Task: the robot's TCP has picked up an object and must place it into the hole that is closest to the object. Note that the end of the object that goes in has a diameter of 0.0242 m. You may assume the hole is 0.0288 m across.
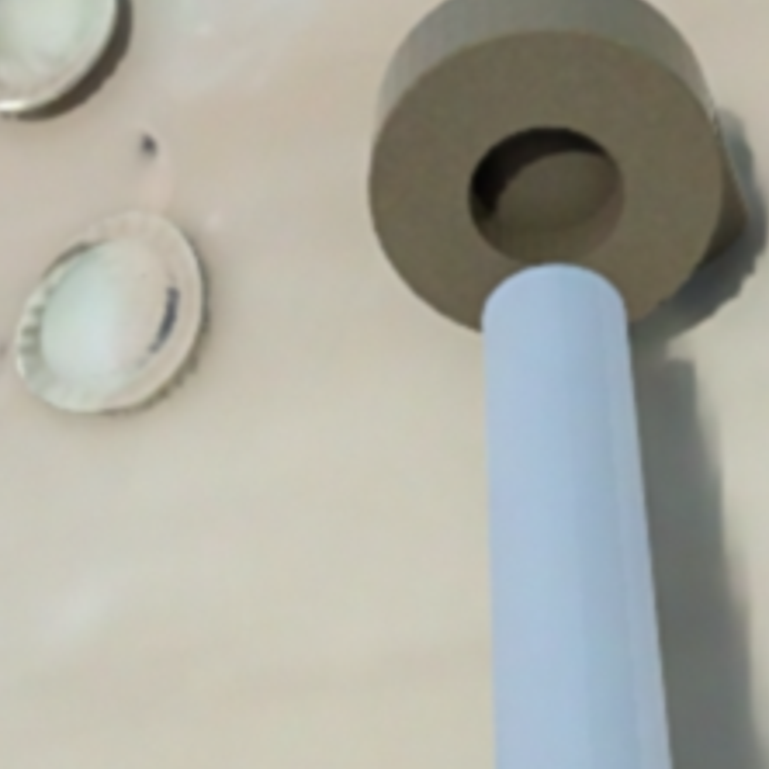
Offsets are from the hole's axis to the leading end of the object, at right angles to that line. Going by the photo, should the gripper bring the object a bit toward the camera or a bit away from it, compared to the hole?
A bit toward the camera, 2.8 mm.
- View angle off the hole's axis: 31°
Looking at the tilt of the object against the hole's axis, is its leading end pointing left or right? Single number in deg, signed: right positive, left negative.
-1
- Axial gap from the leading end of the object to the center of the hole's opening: 33.4 mm
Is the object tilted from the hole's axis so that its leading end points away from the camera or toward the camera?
Toward
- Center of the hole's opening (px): (546, 198)
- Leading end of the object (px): (553, 317)
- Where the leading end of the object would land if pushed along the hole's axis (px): (548, 212)
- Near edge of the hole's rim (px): (542, 126)
